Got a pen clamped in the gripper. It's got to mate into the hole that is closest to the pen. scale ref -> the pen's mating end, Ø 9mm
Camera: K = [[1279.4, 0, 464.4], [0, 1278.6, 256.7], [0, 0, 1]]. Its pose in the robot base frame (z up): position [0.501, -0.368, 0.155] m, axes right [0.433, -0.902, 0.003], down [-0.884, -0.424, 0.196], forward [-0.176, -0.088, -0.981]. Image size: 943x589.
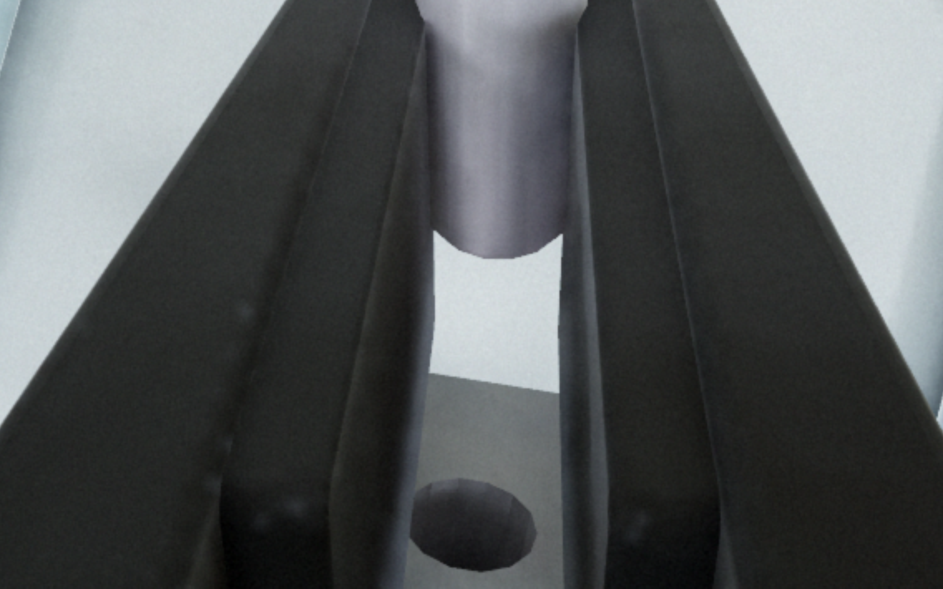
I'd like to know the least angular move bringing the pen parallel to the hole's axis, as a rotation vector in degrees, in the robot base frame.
[0, 10, -8]

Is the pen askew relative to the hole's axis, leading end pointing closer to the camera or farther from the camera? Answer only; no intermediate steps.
farther

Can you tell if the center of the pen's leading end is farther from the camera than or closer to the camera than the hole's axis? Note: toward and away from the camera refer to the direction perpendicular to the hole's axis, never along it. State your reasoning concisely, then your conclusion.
Leading end at [499, 222], hole at [469, 522]
Gap along the axis ≈ 29.1 mm
Pushed straight in, it lands at [432, 580]
Its miss has a component of 64.2 px closer to the camera
Scale that way ≈ 9.45 px/mm
Offset = 64.2 / 9.45 = 6.8 mm
Answer: closer

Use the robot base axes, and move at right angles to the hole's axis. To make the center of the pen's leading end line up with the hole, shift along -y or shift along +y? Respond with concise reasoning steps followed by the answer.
Move right ≈ 1.9 mm, along [0.26, -0.96, 0.07]
Move farther from the camera ≈ 6.8 mm, along [0.32, 0.02, -0.95]
y: 1.9 × -0.96 + 6.8 × 0.02 = -1.7 mm
Answer: -y

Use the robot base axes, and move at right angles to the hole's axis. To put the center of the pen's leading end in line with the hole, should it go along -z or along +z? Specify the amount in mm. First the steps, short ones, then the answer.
Move right ≈ 1.9 mm, along [0.26, -0.96, 0.07]
Move farther from the camera ≈ 6.8 mm, along [0.32, 0.02, -0.95]
z: 1.9 × 0.07 + 6.8 × -0.95 = -6.3 mm
Answer: 6.3 mm -z

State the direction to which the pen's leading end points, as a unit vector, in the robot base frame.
[-0.80, -0.39, -0.46]

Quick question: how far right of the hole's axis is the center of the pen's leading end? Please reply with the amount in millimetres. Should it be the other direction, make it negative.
-1.9

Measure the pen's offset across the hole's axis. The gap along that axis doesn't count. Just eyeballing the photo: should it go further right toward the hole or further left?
It should go further right.

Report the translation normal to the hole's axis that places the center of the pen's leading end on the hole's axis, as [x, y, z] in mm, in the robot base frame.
[2.7, -1.7, -6.3]

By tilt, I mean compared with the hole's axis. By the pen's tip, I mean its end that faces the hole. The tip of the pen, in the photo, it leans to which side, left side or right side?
right

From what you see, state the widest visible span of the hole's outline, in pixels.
136

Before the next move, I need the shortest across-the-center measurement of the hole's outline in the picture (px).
89

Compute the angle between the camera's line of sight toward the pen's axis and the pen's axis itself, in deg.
53

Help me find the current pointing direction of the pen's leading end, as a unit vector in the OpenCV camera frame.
[0.01, 0.78, 0.62]

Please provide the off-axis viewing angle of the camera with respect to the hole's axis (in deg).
49

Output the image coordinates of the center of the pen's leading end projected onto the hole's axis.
[539, 179]
